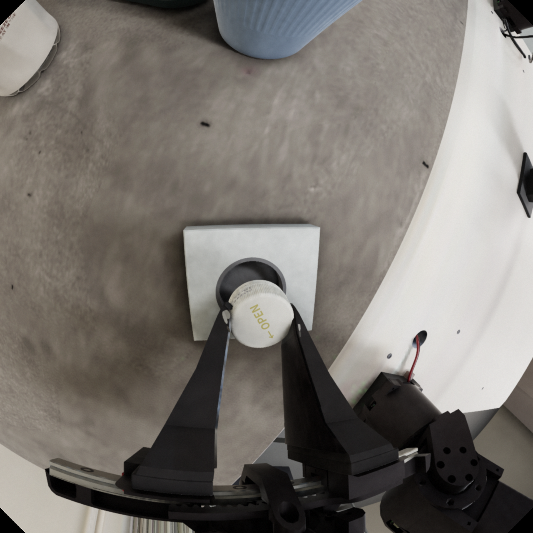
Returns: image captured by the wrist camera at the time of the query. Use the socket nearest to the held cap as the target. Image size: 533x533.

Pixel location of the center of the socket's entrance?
(251, 292)
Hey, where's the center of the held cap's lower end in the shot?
(257, 307)
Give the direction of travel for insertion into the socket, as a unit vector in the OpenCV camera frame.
[-0.20, -0.28, 0.94]
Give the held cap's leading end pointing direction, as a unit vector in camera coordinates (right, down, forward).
[-0.19, -0.33, 0.93]
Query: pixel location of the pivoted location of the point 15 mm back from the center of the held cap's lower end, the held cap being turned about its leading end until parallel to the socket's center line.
(263, 321)
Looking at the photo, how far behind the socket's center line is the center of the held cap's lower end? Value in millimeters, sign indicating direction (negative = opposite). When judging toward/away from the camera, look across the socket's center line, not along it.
+3.6
